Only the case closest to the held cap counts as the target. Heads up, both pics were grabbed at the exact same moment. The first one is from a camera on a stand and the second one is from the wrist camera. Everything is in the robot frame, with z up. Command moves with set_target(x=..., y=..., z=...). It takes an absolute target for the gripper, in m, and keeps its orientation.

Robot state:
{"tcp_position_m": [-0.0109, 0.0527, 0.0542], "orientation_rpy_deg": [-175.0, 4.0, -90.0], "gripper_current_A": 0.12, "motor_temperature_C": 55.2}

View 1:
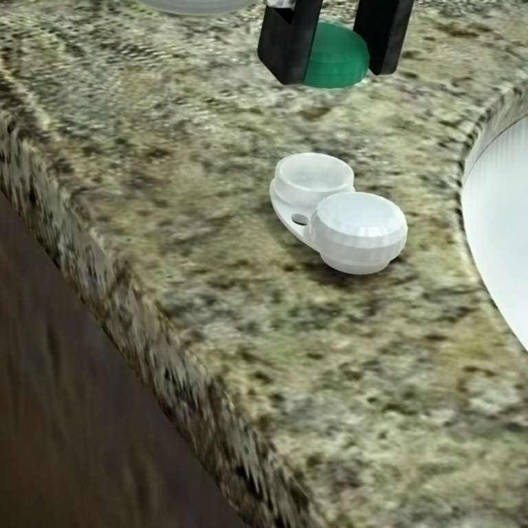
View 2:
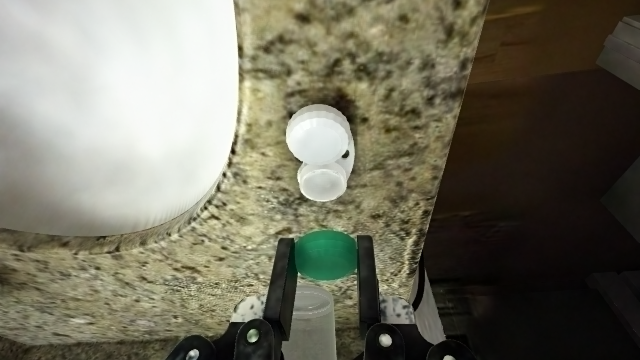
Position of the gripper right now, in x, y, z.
[-0.0109, 0.0527, 0.0542]
